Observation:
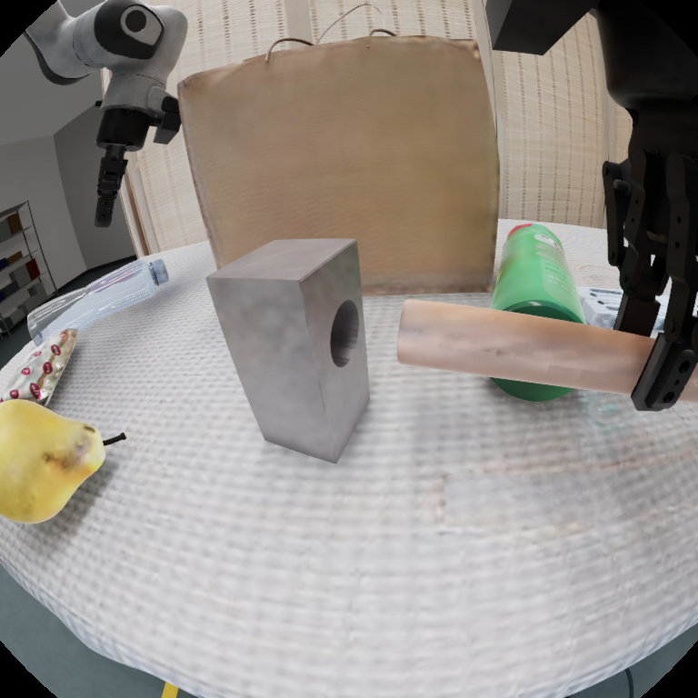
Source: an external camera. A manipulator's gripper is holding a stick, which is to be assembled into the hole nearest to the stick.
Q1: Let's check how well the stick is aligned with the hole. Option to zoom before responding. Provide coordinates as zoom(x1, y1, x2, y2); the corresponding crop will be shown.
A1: zoom(270, 110, 660, 500)
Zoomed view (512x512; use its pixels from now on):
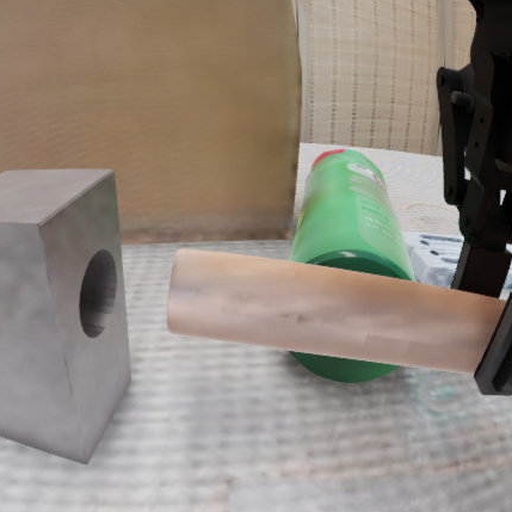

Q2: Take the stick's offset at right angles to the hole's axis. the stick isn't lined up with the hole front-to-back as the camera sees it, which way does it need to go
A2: forward, toward the camera
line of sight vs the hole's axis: 67°
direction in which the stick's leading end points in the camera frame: [-0.96, -0.13, 0.26]
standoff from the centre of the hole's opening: 23.1 mm
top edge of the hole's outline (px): (105, 249)
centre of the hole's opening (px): (99, 293)

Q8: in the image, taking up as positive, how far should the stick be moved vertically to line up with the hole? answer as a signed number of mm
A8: -4.6 mm

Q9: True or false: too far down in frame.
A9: False

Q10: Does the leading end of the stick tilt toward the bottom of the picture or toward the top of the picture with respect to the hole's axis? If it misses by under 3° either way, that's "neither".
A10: neither

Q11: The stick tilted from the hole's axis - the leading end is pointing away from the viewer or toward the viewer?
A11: toward
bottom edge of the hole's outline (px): (93, 338)
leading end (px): (172, 290)
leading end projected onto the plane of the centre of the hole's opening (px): (110, 282)
